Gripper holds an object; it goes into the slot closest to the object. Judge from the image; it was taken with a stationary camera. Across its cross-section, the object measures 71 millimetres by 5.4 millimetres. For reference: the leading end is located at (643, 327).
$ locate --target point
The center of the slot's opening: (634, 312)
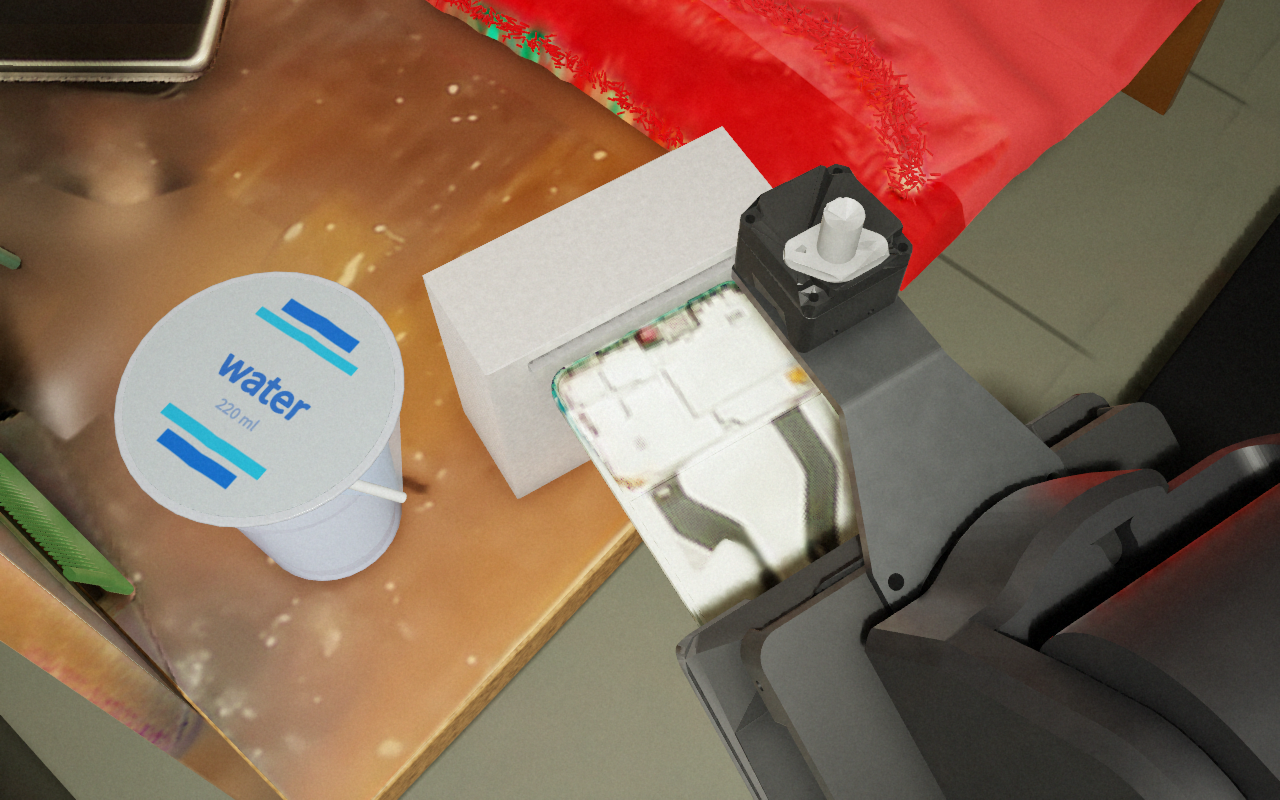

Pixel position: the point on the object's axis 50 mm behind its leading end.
(733, 457)

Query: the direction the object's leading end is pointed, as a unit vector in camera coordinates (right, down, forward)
[-0.52, -0.78, 0.35]

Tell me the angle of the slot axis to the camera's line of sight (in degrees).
63 degrees

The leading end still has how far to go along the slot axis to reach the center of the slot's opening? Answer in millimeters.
1.0 mm

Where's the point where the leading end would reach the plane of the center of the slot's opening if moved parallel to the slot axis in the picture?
(641, 324)

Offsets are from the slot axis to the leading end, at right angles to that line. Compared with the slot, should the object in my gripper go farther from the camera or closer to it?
It should go closer to the camera.

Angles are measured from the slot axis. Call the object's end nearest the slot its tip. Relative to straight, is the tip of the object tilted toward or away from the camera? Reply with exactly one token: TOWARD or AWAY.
TOWARD

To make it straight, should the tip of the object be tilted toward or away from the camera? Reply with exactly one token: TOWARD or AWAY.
AWAY
